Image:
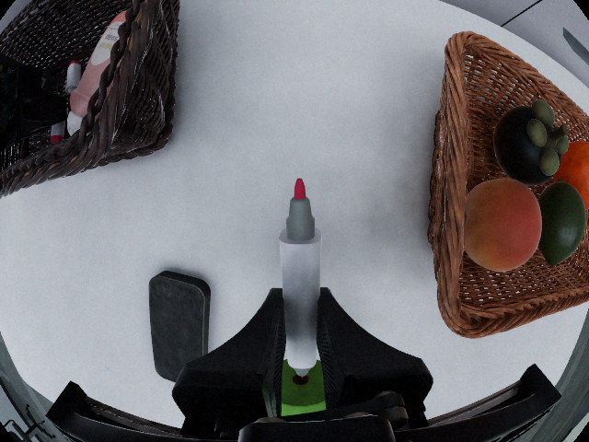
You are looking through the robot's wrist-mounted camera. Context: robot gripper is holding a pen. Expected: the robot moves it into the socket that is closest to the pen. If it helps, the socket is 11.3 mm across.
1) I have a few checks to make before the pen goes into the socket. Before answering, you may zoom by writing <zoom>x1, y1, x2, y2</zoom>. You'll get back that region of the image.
<zoom>260, 310, 360, 410</zoom>
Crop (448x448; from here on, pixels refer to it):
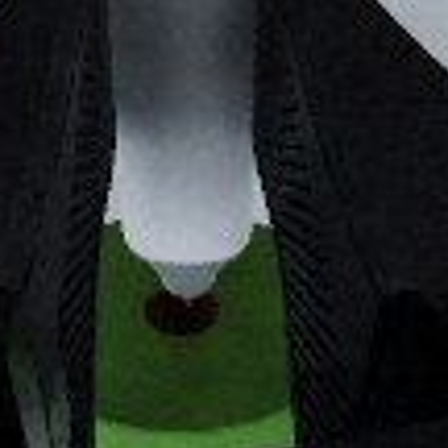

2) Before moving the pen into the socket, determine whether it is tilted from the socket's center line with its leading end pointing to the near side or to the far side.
Far side

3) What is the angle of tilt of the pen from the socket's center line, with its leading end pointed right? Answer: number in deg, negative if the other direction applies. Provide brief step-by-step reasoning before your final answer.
Leading end at (188, 304)
50 mm back along its center line: (186, 75)
If it were straight, that would be at (190, 3)
The difference has a component of 3.8 px left
At about 8.64 px/mm, that's 3.8 / 8.64 = 0.4 mm
Its rear end leans asin(0.4 / 50) = 0° that way
Answer: 0

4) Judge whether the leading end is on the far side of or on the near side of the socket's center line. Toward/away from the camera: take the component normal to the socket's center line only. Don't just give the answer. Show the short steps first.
Leading end at (188, 304), socket at (181, 310)
Gap along the axis ≈ 5.0 mm
Pushed straight in, it lands at (188, 328)
Its miss has a component of 18.4 px to the near side
Scale that way ≈ 4.44 px/mm
Offset = 18.4 / 4.44 = 4.1 mm
Answer: Near side
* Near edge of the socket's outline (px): (181, 335)
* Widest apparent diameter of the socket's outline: 78 px
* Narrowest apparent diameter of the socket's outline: 49 px
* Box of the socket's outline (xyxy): [143, 286, 220, 335]
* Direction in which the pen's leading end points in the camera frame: [0.02, 0.93, 0.38]
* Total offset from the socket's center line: 4.2 mm
